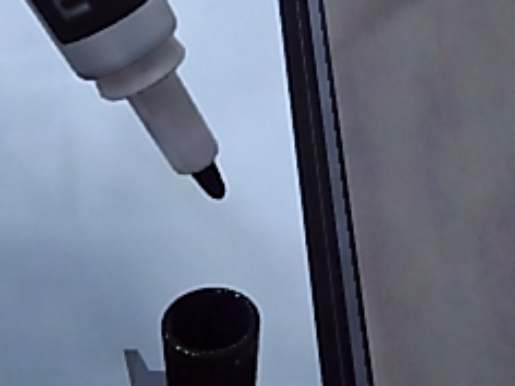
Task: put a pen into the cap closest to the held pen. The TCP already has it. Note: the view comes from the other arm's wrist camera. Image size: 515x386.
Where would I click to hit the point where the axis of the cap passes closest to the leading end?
(210, 236)
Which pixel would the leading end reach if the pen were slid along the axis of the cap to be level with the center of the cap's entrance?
(221, 275)
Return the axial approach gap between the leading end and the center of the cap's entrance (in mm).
15
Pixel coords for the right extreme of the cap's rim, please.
(251, 317)
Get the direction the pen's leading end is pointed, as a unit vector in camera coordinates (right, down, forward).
[0.40, 0.80, 0.45]
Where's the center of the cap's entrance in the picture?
(211, 319)
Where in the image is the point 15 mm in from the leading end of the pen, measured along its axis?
(171, 118)
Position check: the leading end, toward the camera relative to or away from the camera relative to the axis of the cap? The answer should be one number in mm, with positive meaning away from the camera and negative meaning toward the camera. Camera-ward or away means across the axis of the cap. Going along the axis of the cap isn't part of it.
9
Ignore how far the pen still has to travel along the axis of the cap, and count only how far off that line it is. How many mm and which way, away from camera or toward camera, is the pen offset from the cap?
9 mm away from the camera.
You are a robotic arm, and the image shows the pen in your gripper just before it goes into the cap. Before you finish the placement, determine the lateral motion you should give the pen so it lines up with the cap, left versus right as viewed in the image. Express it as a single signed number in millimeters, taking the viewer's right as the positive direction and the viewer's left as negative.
-2 mm
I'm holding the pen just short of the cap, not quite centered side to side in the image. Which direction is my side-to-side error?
Rightward.
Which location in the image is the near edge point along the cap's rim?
(211, 349)
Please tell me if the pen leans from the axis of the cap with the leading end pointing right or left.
right
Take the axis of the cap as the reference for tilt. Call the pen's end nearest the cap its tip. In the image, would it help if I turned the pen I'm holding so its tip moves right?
No
